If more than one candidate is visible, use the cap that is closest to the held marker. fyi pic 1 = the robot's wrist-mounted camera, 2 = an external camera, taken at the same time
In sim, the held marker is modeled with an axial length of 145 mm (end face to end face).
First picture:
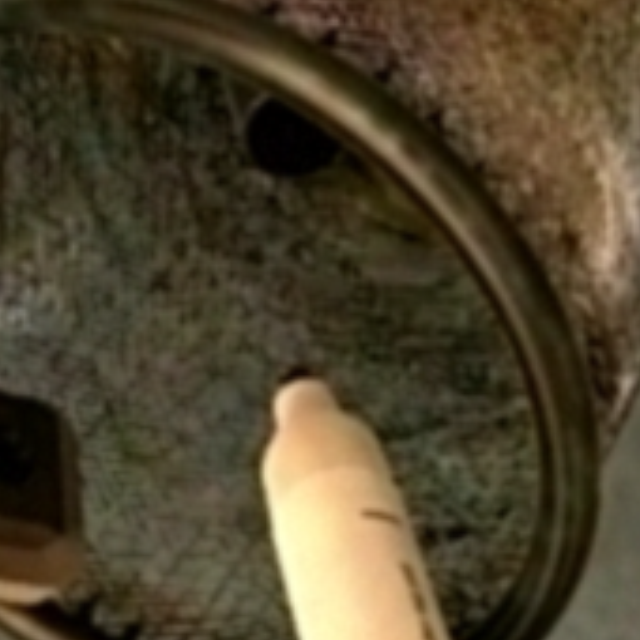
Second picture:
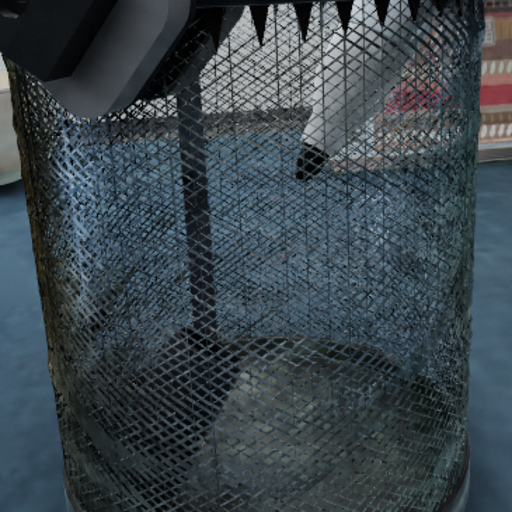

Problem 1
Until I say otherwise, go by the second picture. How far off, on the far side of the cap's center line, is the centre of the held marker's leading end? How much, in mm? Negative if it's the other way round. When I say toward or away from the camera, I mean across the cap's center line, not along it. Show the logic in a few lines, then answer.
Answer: The second picture: leading end at (299, 181), cap at (210, 346)
The first picture: leading end at (294, 371), cap at (297, 133)
Let g be the gap along the axis, d the offset away from the second picture's camera, and s the offset to the right in the second picture
s ≈ 0.1 mm
In the second picture it looks 30.2 mm out along the axis: 0.97 g + 0.24 d = 30.2
In the first picture it looks 25.8 mm out along the axis: 0.52 g - 0.62 d + 0.58 s = 25.8
Solving: g = 34.3 mm, d = -12.8 mm
Answer: -12.8
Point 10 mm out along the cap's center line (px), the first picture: (310, 174)
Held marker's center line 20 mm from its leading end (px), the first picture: (327, 480)
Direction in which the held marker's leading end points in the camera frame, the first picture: [-0.19, -0.54, 0.82]
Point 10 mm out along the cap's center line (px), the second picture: (236, 298)
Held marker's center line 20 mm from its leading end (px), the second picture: (357, 74)
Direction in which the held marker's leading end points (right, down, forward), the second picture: [-0.48, 0.88, -0.02]
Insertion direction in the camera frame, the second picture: [-0.47, 0.88, 0.01]
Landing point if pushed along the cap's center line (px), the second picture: (201, 363)
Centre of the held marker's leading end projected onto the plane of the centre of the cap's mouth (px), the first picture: (252, 212)
